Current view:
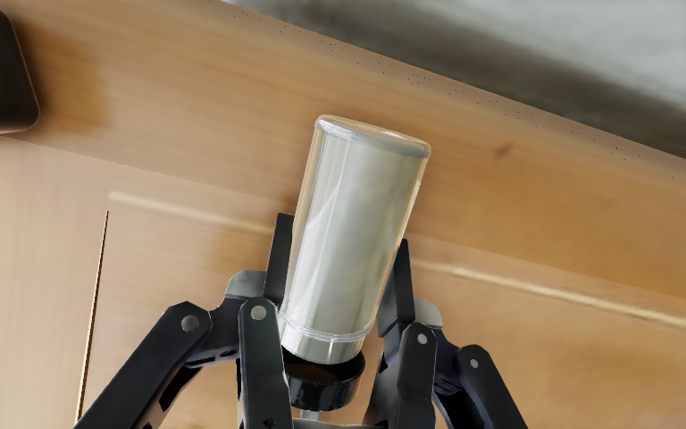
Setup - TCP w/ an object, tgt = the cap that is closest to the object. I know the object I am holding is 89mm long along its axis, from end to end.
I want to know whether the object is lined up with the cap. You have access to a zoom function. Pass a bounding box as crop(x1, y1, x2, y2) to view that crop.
crop(120, 9, 540, 429)
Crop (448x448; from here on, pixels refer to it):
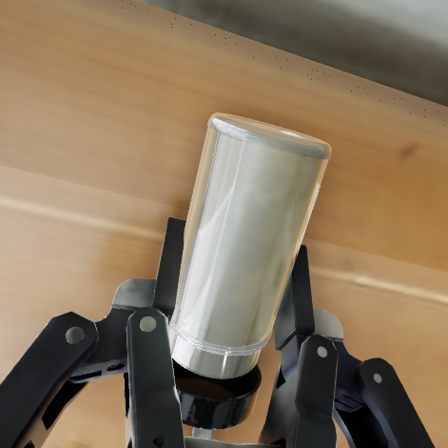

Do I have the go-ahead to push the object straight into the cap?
Not yet. Swing the object's back end 8° away from the camera, pivoting on its leading end. Then guide it straight in.
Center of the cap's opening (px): [209, 363]
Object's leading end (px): [212, 343]
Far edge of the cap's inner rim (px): [215, 339]
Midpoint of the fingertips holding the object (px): [233, 241]
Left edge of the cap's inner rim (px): [159, 351]
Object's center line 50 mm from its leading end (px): [243, 232]
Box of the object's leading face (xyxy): [164, 314, 258, 378]
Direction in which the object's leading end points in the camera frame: [-0.25, 0.92, 0.30]
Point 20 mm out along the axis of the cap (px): [220, 319]
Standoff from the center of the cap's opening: 9.1 mm
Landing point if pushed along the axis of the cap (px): [207, 362]
